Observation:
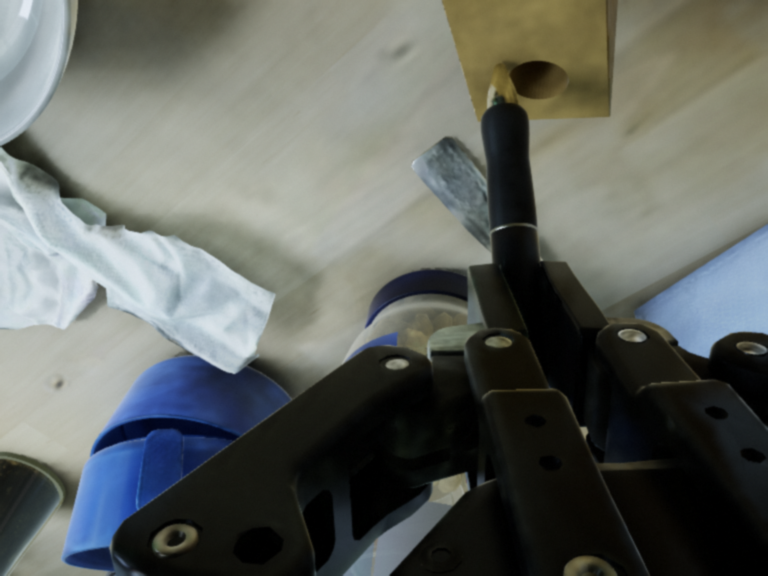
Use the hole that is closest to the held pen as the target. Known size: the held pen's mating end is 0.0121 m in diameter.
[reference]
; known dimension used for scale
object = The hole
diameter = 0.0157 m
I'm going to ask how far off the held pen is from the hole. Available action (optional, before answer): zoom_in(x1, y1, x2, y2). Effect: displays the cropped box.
zoom_in(310, 0, 600, 290)
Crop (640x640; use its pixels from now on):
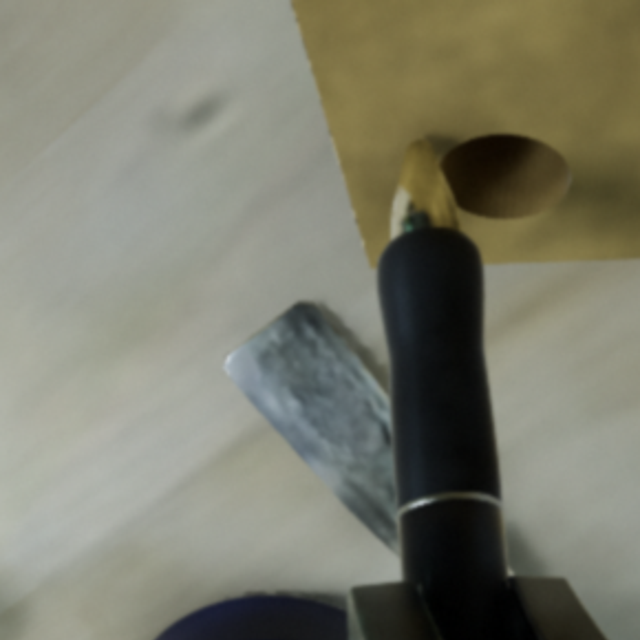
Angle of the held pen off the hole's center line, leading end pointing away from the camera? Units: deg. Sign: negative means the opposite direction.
-5
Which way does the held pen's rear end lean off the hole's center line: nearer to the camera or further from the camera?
further
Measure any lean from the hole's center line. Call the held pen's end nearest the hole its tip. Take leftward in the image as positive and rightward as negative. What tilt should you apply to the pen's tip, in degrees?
-11°
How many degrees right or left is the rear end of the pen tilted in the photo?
11° right.
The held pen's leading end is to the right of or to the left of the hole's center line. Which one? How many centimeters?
1.03 cm left
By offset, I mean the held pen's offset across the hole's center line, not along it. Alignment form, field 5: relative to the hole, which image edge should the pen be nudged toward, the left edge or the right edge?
Right edge
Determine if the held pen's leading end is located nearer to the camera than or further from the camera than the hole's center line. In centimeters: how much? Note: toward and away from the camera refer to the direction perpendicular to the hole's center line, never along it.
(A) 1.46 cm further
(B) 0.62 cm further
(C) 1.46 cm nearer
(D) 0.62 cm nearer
D
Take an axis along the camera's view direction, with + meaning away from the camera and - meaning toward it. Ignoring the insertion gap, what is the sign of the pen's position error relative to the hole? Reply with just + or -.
-
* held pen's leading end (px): x=418, y=145
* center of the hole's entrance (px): x=503, y=178
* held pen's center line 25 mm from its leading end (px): x=434, y=336
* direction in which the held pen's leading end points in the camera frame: [-0.02, -0.95, 0.30]
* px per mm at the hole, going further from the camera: 5.4
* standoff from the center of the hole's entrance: 0.12 cm
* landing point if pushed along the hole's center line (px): x=419, y=137
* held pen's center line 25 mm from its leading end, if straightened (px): x=394, y=326
